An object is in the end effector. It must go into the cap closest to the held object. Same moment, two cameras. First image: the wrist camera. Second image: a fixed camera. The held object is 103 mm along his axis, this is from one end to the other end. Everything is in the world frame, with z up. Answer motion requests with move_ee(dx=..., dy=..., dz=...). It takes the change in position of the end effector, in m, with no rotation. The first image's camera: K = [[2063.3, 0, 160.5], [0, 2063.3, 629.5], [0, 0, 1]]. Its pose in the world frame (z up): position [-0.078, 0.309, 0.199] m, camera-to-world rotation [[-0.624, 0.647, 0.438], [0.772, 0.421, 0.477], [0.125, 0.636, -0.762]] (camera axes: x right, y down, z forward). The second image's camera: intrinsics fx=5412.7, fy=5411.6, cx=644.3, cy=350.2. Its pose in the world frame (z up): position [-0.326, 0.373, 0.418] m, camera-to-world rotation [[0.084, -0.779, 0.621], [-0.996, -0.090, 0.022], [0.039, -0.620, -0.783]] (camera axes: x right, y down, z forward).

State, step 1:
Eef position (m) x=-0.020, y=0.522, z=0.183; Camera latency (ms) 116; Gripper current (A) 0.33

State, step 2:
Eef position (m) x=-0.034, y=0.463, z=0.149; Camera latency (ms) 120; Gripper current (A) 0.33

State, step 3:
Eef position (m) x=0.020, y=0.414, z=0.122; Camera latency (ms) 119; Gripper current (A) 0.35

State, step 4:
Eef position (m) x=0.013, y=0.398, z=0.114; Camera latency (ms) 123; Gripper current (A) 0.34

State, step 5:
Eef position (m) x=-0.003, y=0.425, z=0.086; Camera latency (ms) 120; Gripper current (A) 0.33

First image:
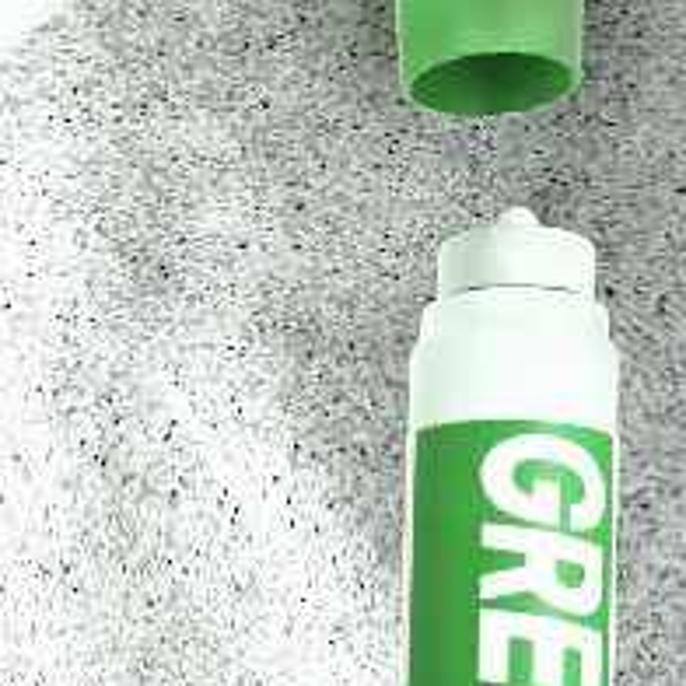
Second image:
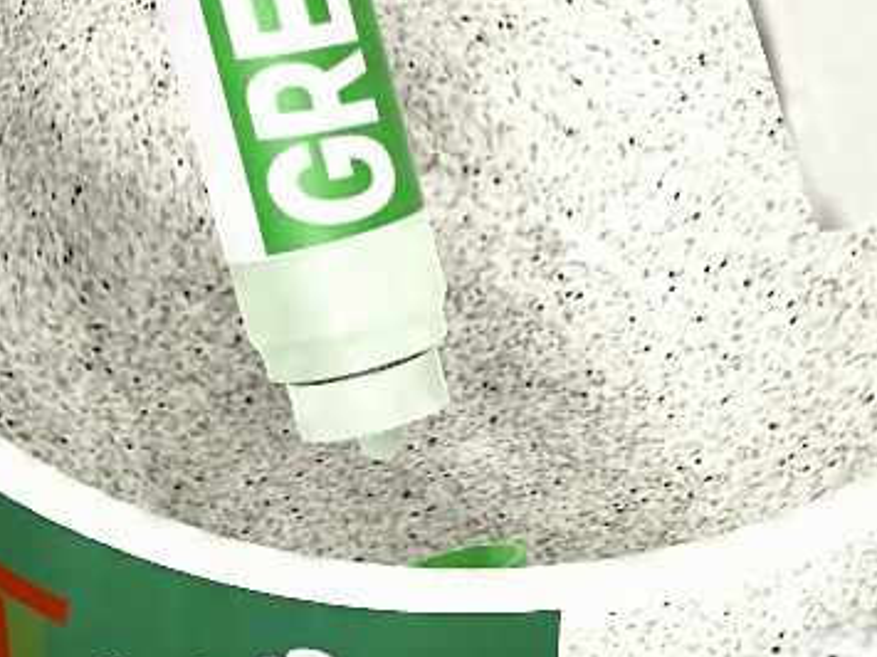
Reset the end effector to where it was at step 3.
move_ee(dx=0.023, dy=-0.011, dz=0.036)
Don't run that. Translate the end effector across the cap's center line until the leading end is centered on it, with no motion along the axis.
move_ee(dx=0.001, dy=-0.001, dz=-0.001)
